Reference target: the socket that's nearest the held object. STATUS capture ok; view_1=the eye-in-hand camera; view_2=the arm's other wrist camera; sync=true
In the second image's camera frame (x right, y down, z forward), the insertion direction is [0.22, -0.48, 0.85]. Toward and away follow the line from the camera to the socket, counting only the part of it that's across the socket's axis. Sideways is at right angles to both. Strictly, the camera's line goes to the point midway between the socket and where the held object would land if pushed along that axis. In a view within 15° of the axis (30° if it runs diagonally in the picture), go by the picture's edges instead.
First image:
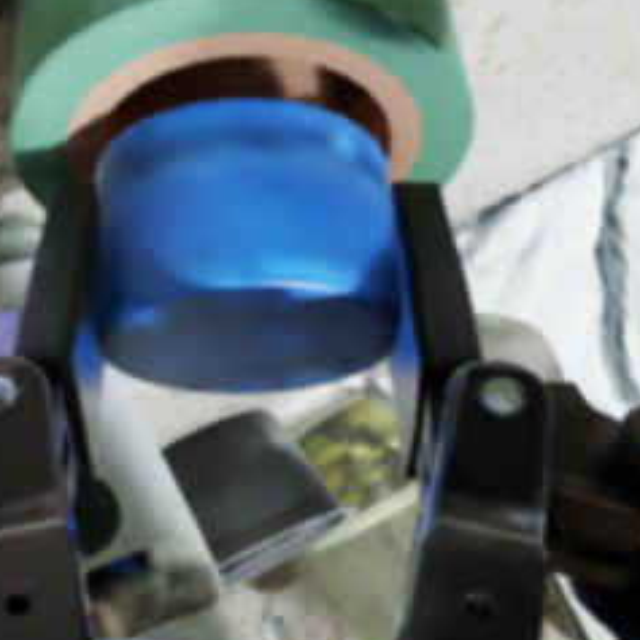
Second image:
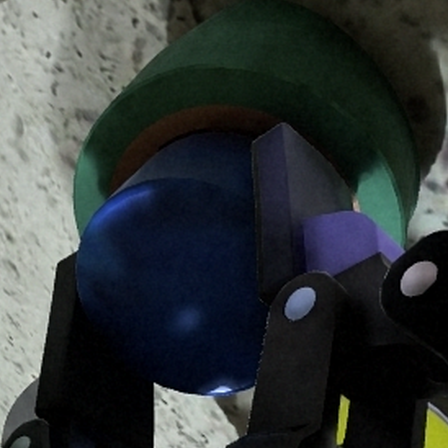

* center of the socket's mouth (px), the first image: (243, 154)
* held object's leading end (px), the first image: (241, 173)
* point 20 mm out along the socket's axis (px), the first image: (251, 275)
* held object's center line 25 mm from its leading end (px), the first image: (247, 338)
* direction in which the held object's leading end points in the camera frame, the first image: [0.00, -0.91, 0.41]
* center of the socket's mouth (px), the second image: (232, 227)
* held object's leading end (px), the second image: (230, 232)
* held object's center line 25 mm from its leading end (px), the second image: (189, 290)
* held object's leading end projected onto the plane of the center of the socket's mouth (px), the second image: (233, 225)
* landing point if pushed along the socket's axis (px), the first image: (239, 155)

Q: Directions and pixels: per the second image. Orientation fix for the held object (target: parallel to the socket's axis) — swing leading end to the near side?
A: yes

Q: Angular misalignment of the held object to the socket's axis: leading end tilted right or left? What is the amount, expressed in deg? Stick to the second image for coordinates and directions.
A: right, 4 degrees

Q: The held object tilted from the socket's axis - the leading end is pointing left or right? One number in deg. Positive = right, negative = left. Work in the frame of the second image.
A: 4

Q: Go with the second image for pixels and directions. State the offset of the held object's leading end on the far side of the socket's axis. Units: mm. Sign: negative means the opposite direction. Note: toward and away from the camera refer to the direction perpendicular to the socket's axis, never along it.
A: -0.7

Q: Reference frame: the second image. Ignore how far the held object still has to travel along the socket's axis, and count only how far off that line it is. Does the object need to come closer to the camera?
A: No.
